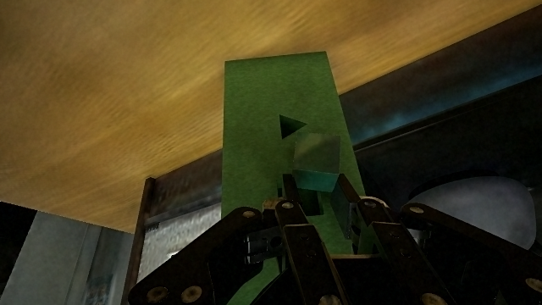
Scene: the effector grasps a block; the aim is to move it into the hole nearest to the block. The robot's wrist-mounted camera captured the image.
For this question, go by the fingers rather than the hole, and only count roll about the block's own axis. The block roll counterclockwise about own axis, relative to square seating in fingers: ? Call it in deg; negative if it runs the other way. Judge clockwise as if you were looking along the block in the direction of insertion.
-10
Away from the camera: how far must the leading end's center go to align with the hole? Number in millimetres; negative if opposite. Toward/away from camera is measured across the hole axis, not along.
-13.2
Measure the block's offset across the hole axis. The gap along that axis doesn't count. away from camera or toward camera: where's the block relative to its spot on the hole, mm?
away from camera, 13.2 mm
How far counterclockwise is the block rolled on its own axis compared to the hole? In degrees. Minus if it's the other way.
-13
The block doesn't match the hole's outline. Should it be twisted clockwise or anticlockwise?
anticlockwise
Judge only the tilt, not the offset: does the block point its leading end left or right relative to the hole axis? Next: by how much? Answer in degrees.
1° left
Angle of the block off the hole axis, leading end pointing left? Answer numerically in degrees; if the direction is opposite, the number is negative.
1
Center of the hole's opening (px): (299, 196)
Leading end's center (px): (313, 171)
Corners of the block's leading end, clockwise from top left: (296, 152), (334, 157), (332, 192), (291, 187)
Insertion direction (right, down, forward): [0.06, 0.53, 0.85]
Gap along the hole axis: 11.0 mm
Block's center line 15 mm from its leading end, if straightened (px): (315, 160)
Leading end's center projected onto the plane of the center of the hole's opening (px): (312, 179)
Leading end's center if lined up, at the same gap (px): (299, 189)
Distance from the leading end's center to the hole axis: 15.2 mm
